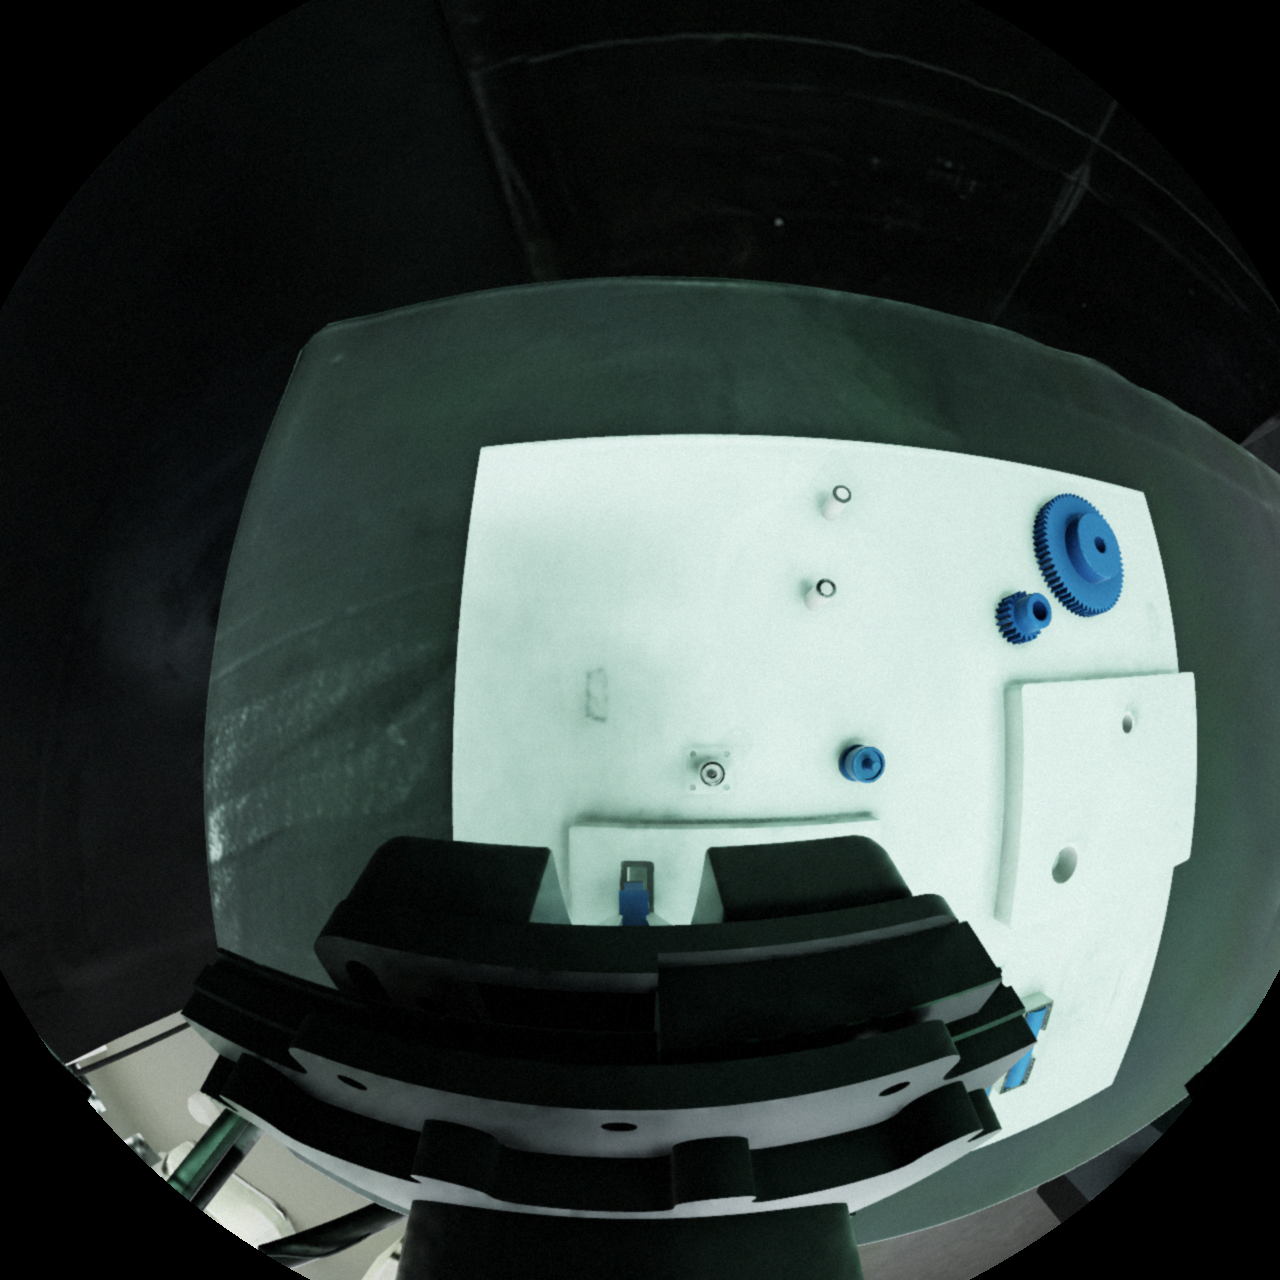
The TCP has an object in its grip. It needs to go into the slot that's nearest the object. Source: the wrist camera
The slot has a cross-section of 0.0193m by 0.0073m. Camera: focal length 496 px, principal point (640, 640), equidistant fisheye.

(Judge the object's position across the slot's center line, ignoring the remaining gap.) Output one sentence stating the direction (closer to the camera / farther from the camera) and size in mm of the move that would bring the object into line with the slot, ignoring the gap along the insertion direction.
Move it 1.8 mm closer to the camera.
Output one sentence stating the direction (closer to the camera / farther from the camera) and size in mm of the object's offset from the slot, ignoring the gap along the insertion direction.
The object is 1.8 mm farther from the camera.
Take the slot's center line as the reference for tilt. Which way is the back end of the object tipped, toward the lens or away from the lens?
Away from the lens
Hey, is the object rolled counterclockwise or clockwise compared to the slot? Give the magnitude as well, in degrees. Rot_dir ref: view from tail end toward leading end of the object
1 deg counterclockwise
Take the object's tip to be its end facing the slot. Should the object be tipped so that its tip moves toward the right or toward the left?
Its tip should move toward the right.
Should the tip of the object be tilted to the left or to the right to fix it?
The tip should be tilted to the right.
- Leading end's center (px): (634, 903)
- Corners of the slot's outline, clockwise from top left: (627, 866), (647, 867), (646, 915), (626, 915)
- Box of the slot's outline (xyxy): [626, 866, 647, 915]
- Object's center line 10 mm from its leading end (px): (634, 917)
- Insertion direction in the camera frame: [0.07, 0.18, 0.98]
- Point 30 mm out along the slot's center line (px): (628, 921)
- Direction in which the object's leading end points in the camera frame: [-0.01, 0.04, 1.00]
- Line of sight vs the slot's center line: 19 deg
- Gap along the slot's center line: 8.2 mm
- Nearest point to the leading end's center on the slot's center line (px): (635, 898)
